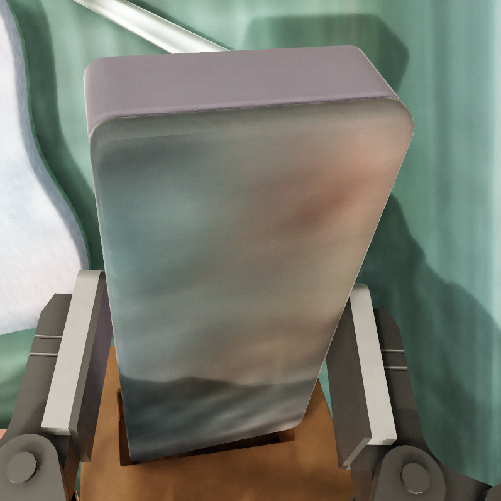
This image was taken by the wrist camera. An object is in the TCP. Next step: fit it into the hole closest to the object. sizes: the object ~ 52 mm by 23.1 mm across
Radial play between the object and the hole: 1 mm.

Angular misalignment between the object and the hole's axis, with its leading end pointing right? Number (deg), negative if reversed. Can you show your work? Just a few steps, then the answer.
Leading end at (210, 409)
50 mm back along its center line: (221, 321)
If it were straight, that would be at (223, 305)
The difference has a component of 0.8 px left
At about 3.94 px/mm, that's 0.8 / 3.94 = 0.2 mm
Its rear end leans asin(0.2 / 50) = 0° that way
=> 0
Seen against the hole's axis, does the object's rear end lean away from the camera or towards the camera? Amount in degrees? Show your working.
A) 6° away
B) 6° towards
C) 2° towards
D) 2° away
If it were straight, the object would be seen about 30° from end-on
It's seen about 24° from end-on
Its rear end leans 30 - 24 = 6° towards the camera, so its leading end points away from the camera
=> B
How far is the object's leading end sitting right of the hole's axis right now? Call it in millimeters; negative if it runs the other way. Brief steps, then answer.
Leading end at (210, 409), hole at (204, 413)
Gap along the axis ≈ 2.8 mm
Pushed straight in, it lands at (210, 414)
Its miss has a component of 5.6 px right
Scale that way ≈ 3.15 px/mm
Offset = 5.6 / 3.15 = 1.8 mm
=> +1.8
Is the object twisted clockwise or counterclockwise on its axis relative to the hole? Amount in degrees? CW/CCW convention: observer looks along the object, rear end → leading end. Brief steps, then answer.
Across its leading end, its midline runs from (129, 426) to (286, 394)
Matched to the hole, that would run from (129, 421) to (287, 398)
So it's rolled about 3° counterclockwise
=> 3° counterclockwise
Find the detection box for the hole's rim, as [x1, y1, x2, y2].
[116, 369, 296, 466]
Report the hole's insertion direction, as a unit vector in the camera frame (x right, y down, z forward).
[-0.10, 0.78, 0.61]
